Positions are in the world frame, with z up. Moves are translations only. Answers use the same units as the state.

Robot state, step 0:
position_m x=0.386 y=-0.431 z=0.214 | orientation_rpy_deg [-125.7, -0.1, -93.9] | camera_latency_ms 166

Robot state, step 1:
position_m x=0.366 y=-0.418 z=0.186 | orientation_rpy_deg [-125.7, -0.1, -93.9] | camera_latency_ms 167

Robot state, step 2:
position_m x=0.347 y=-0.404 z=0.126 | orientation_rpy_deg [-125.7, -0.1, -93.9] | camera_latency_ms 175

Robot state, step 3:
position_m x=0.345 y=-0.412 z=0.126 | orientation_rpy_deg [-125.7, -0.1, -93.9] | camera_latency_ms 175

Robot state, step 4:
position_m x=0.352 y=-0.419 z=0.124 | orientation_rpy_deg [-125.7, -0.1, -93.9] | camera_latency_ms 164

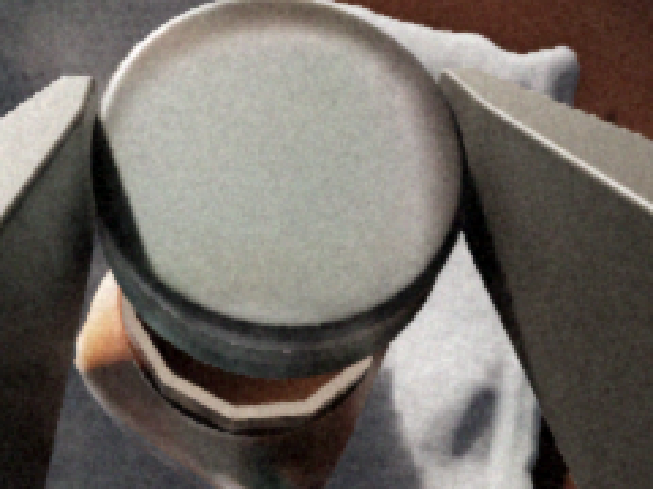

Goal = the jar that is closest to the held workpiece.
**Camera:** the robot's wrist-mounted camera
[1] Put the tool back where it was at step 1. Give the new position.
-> x=0.366 y=-0.418 z=0.186
